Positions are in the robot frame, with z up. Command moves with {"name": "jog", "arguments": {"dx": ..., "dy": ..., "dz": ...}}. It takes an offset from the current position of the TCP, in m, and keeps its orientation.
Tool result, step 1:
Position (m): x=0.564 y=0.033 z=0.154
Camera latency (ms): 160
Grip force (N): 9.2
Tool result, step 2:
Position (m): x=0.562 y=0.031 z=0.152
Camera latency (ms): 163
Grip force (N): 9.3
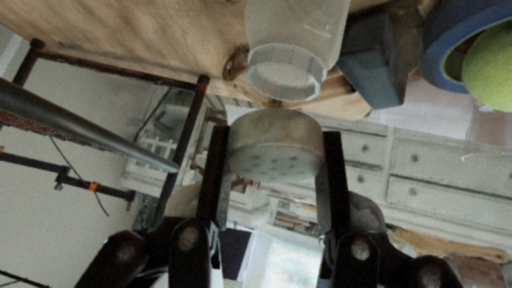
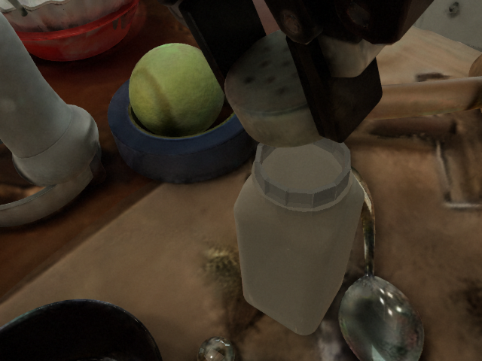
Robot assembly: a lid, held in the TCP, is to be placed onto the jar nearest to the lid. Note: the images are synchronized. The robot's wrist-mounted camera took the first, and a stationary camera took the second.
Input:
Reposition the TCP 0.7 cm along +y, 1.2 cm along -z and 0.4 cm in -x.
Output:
{"name": "jog", "arguments": {"dx": -0.004, "dy": 0.007, "dz": -0.012}}

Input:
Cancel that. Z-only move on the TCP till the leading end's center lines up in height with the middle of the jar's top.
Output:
{"name": "jog", "arguments": {"dx": 0.000, "dy": 0.000, "dz": -0.025}}
